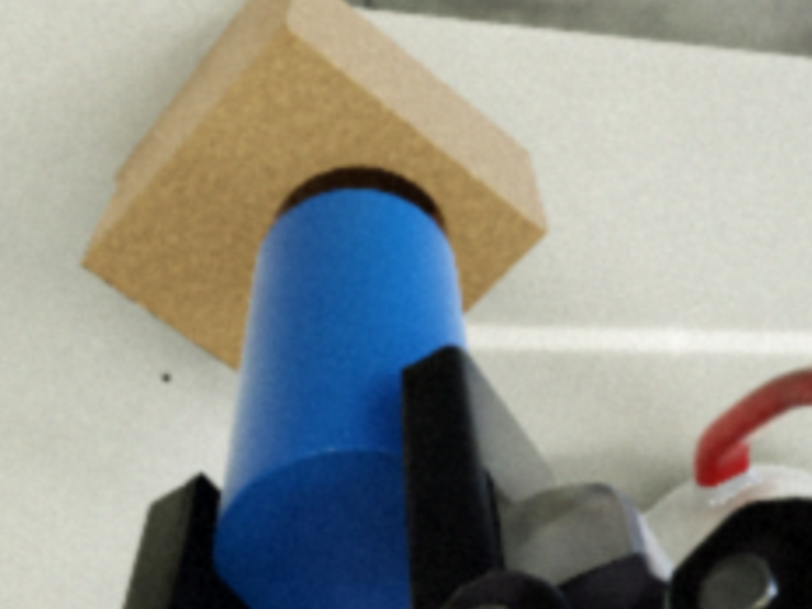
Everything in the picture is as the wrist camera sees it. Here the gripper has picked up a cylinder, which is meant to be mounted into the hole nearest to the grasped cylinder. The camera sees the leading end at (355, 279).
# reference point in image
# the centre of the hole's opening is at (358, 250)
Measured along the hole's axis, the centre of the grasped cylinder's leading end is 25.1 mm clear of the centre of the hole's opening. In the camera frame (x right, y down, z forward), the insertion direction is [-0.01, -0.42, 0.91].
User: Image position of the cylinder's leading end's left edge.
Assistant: (252, 276)
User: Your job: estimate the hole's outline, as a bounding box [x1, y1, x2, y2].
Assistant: [267, 166, 450, 329]
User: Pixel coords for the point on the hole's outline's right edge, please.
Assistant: (451, 254)
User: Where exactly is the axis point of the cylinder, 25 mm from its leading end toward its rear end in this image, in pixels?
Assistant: (354, 378)
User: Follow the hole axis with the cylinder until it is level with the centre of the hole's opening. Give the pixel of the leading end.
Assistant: (358, 203)
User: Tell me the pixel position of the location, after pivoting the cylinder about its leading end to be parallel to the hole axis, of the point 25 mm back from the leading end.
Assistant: (350, 376)
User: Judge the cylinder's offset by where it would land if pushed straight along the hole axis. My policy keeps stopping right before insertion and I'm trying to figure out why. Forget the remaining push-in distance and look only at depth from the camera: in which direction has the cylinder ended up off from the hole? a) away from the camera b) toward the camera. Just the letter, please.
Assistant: b
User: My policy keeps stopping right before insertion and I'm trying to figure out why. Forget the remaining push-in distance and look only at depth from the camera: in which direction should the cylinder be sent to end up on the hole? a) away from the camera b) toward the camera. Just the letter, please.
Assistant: a
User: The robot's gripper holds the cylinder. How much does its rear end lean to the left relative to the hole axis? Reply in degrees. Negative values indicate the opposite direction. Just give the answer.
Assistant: -1
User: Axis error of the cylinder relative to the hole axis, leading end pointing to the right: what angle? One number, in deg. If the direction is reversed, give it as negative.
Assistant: -1
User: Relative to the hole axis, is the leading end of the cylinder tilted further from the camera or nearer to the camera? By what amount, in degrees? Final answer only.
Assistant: 0°
